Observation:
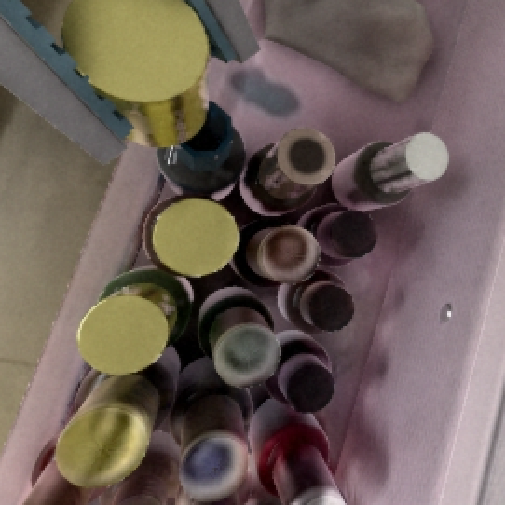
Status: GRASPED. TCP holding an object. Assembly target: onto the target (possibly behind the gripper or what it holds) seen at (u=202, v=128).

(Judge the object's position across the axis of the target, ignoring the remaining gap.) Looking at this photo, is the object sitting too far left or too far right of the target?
It's sitting too far left.
